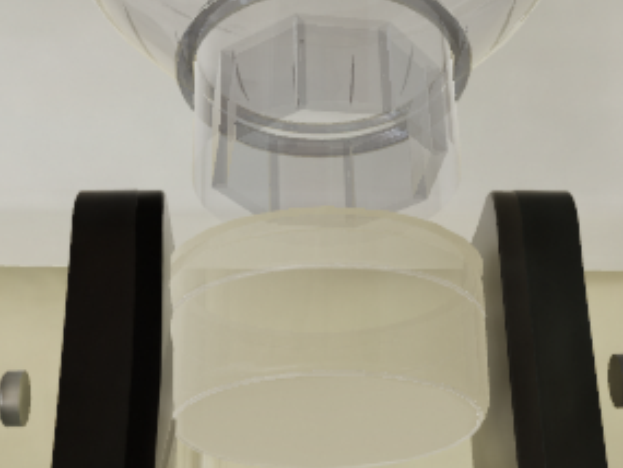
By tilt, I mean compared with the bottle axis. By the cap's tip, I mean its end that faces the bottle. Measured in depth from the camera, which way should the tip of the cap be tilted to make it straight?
Away from the camera

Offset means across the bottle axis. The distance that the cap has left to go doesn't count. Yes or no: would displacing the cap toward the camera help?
No
